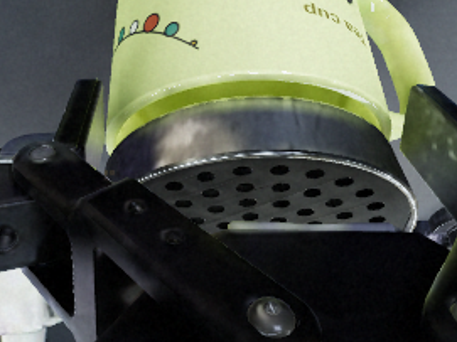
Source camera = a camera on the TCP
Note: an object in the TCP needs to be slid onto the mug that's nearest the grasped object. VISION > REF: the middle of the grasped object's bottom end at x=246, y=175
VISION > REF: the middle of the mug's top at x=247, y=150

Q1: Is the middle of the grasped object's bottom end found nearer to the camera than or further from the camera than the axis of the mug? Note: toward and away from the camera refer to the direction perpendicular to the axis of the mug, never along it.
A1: further
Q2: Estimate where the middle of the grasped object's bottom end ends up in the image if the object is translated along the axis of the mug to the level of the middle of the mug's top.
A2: x=244, y=156
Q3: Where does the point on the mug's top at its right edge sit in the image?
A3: x=393, y=141
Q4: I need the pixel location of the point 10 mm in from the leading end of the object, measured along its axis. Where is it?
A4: x=250, y=207
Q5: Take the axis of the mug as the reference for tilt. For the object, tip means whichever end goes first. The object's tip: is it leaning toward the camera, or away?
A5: away
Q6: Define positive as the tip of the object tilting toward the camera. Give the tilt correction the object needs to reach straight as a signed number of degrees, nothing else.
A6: 5
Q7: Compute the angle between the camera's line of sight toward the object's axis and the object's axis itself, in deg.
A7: 63 degrees
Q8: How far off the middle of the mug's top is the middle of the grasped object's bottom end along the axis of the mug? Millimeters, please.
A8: 6 mm
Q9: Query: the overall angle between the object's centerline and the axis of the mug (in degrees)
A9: 5 degrees
